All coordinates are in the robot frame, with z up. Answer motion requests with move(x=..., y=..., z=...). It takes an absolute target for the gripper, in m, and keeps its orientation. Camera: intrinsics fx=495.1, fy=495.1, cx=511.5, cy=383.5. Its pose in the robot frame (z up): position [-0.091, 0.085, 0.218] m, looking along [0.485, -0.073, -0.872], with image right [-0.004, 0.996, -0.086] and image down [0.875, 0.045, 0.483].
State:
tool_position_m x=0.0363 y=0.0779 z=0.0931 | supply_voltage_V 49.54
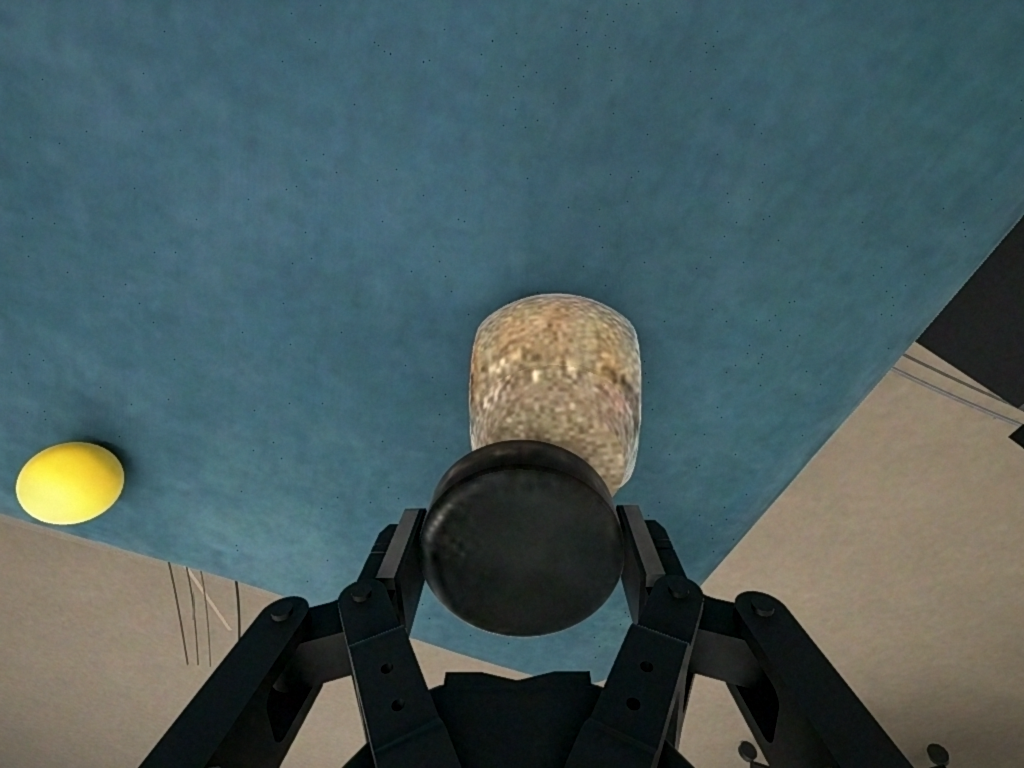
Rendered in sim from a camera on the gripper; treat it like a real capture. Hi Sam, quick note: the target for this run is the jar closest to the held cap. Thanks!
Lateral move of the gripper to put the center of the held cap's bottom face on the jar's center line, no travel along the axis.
move(x=0.0285, y=0.0882, z=0.0931)
